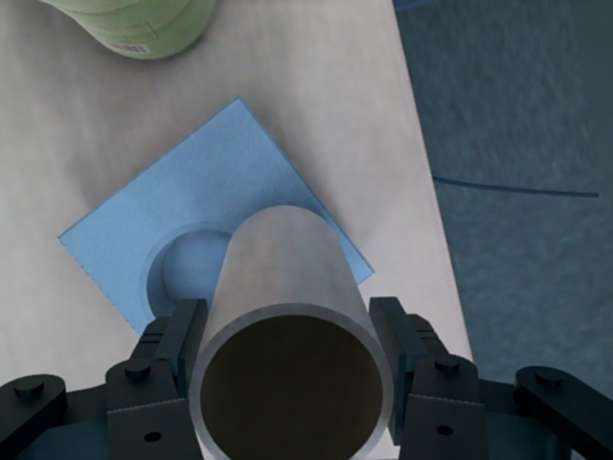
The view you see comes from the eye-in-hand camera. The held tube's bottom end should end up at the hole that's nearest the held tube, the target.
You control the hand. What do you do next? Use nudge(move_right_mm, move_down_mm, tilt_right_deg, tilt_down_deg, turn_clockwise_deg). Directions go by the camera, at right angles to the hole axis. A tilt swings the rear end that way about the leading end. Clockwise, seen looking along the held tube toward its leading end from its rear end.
nudge(-30.3, 10.8, 0, -9, 0)
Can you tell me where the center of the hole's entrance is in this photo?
(207, 288)
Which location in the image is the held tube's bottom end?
(284, 262)
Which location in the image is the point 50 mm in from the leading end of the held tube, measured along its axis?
(287, 313)
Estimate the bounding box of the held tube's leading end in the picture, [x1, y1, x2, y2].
[225, 205, 343, 317]
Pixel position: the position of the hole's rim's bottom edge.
(208, 346)
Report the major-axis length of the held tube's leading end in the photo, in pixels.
118 px
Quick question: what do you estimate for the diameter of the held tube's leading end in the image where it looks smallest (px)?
111 px
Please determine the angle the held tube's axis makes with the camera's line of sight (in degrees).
18°
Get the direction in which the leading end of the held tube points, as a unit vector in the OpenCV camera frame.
[-0.05, -0.25, 0.97]
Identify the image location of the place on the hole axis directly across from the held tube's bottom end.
(205, 291)
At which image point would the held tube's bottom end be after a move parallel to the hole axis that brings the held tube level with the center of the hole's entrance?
(284, 260)
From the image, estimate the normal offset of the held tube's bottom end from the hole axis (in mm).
32.1 mm
